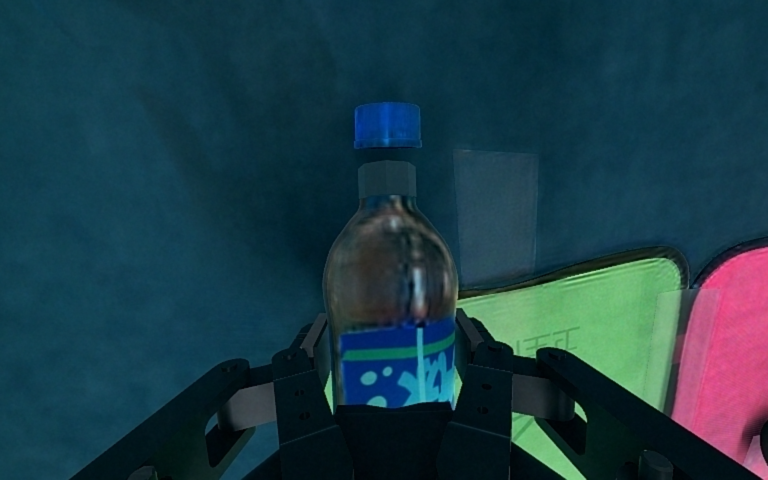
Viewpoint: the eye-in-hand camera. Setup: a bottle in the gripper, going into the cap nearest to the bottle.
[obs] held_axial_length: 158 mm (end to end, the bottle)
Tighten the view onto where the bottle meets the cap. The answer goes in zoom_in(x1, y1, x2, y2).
zoom_in(270, 110, 520, 360)
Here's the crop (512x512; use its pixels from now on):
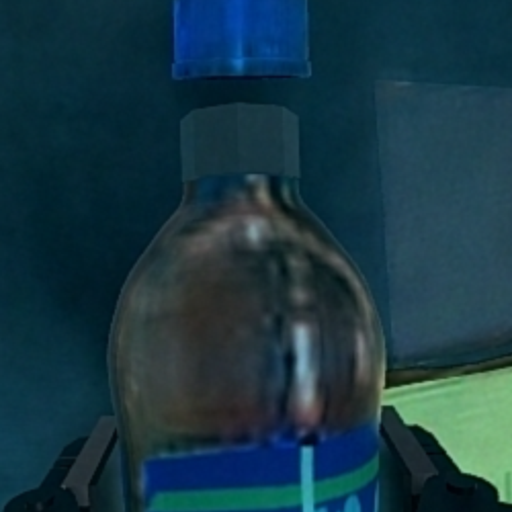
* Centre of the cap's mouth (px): (241, 77)
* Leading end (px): (238, 118)
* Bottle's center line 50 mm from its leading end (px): (246, 345)
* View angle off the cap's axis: 88 degrees
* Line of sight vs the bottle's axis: 76 degrees
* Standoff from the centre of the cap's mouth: 8.9 mm
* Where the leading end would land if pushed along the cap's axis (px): (238, 76)
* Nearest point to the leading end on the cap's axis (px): (241, 117)

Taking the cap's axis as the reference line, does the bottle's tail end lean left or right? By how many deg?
Right, 1 degree

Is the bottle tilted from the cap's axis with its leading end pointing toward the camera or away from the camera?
Away
